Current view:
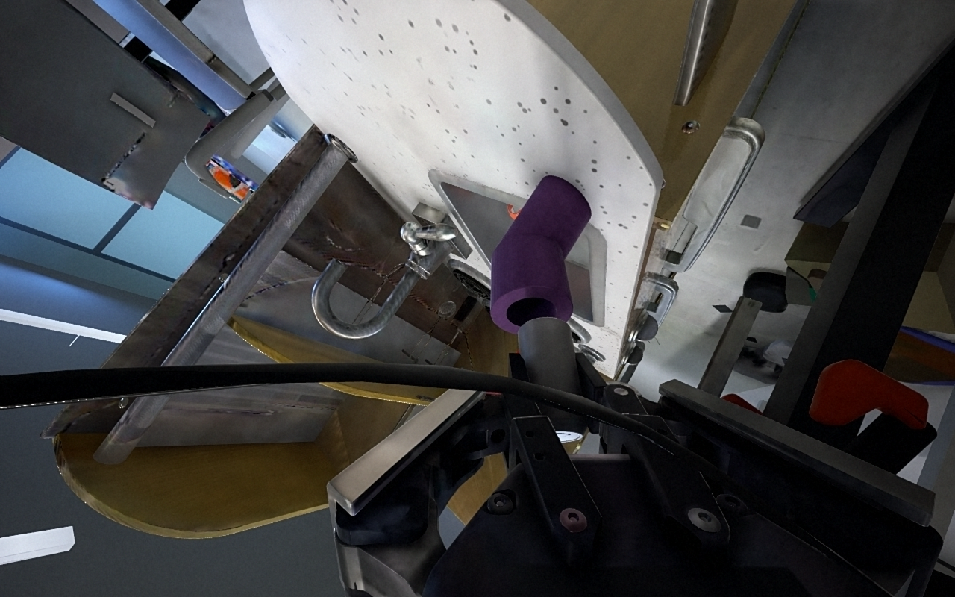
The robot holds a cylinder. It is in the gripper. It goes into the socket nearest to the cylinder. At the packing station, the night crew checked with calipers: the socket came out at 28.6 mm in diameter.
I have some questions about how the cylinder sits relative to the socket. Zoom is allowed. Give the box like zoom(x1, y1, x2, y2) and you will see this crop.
zoom(420, 260, 670, 510)
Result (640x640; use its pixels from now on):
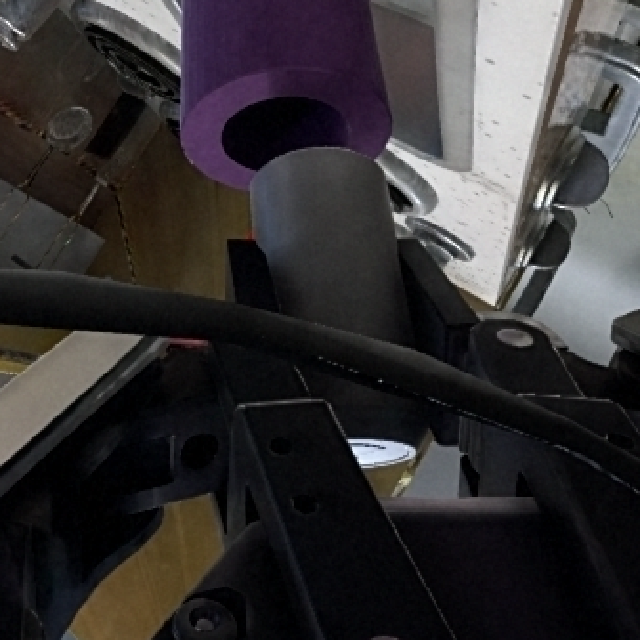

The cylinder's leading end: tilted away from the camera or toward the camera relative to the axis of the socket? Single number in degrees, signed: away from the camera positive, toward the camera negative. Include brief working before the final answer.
If it were straight, the cylinder would be seen about 56° from end-on
It's seen about 60° from end-on
Its tail end leans 60 - 56 = 4° away from the camera, so its leading end points toward the camera
Final answer: -4

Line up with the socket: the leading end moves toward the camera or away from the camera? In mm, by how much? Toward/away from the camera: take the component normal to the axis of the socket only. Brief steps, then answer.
Leading end at [315, 176], socket at [284, 137]
Gap along the axis ≈ 13.4 mm
Pushed straight in, it lands at [310, 126]
Its miss has a component of 9.2 px toward the camera
Scale that way ≈ 2.72 px/mm
Offset = 9.2 / 2.72 = 3.4 mm
Final answer: away, 3.4 mm

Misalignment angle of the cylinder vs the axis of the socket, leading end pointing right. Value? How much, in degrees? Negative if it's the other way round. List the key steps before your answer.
Leading end at [315, 176]
50 mm back along its center line: [346, 428]
If it were straight, that would be at [344, 422]
The difference has a component of 2.6 px right
At about 5.97 px/mm, that's 2.6 / 5.97 = 0.4 mm
Its tail end leans asin(0.4 / 50) = 0° that way
Final answer: 0
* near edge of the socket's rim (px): [279, 97]
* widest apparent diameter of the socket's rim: 129 px
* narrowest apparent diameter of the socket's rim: 76 px
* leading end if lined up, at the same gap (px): [289, 187]
